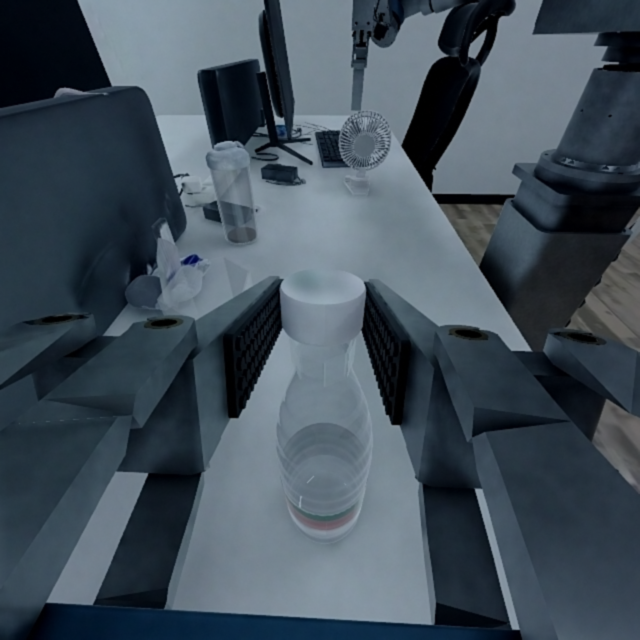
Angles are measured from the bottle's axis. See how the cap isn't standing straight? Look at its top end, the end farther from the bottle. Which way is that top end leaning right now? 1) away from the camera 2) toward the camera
1

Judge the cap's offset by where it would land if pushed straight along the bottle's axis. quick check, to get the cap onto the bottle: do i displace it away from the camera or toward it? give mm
toward the camera, 3.0 mm
